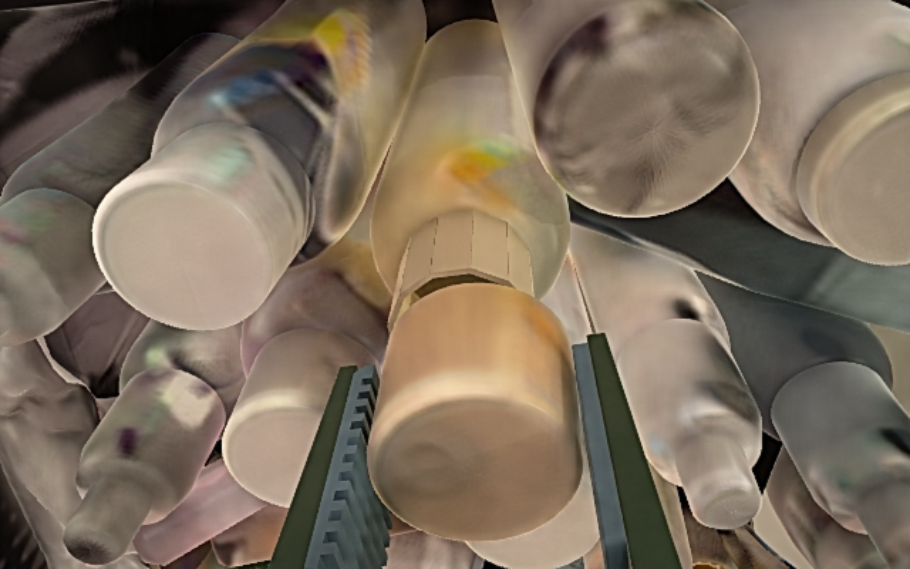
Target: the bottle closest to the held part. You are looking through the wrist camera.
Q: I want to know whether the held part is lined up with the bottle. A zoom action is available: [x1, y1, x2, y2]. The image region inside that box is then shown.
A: [220, 199, 590, 569]
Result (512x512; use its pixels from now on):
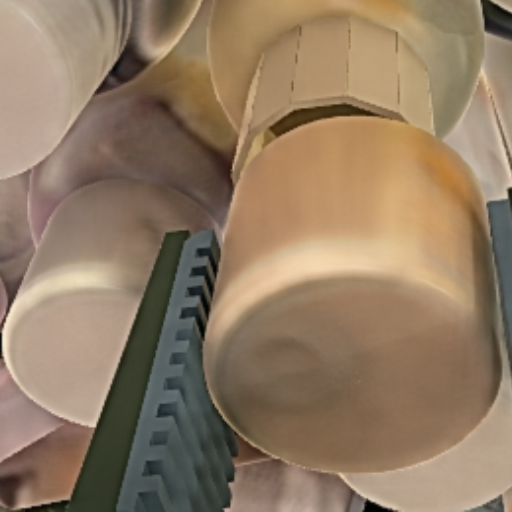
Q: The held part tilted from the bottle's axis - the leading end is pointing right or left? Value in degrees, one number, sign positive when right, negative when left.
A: 0
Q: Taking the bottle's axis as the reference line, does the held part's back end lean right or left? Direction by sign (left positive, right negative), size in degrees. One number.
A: 0
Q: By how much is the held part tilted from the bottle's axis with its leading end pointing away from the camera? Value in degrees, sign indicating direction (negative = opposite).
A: 0
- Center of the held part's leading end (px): (358, 222)
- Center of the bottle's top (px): (335, 185)
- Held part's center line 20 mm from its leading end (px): (356, 312)
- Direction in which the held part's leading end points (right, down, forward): [0.04, -0.53, 0.85]
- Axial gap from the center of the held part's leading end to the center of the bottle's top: 9.4 mm
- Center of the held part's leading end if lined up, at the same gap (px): (333, 221)
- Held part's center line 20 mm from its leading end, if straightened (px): (356, 312)
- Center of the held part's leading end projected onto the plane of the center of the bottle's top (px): (359, 187)
